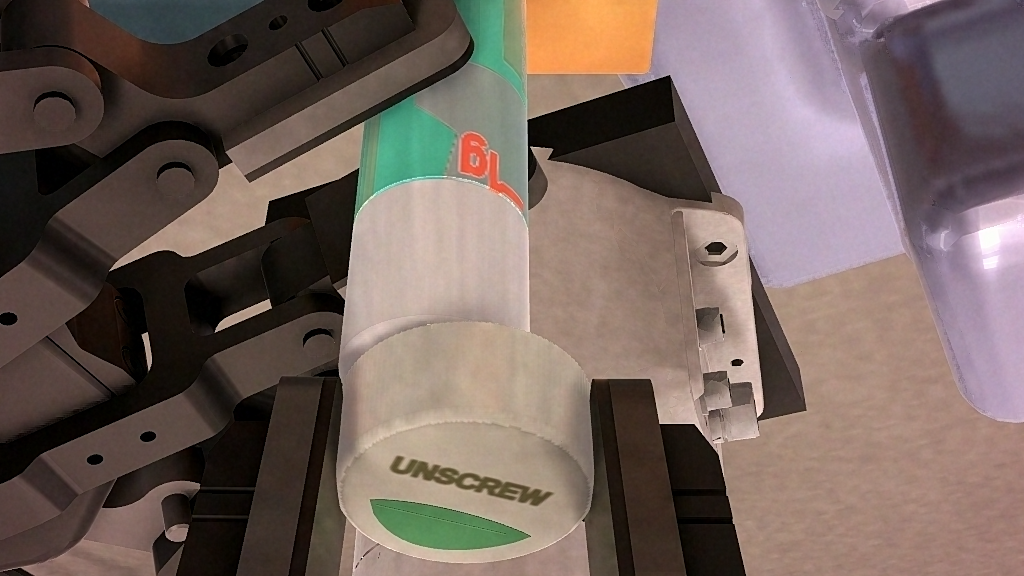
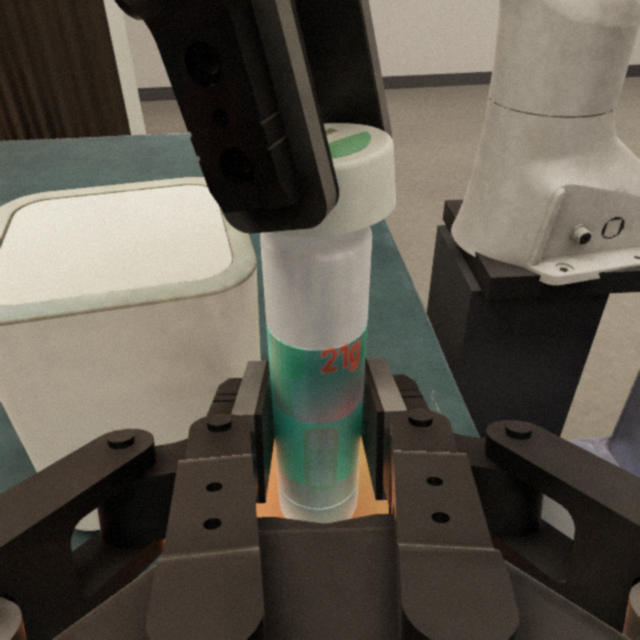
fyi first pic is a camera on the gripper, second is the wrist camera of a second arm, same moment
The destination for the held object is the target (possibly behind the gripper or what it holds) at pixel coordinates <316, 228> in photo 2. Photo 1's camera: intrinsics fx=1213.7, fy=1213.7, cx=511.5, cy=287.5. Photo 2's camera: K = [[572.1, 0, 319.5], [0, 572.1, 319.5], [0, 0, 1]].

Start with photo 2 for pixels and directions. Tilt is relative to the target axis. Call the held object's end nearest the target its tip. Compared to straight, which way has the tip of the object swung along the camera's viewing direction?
Toward the camera
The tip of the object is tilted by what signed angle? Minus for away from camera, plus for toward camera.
+3°
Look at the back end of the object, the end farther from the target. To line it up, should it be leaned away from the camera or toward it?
Toward it
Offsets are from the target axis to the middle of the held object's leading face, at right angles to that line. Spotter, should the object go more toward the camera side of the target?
Yes
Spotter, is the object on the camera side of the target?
No
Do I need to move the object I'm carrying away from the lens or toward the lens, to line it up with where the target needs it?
I need to move it toward the lens.
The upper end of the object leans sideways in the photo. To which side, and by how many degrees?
Left, 5°
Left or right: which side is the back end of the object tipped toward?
Left
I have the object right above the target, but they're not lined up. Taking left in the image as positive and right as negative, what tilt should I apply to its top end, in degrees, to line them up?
-5°
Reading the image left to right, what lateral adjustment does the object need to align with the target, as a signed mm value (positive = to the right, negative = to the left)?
-2 mm
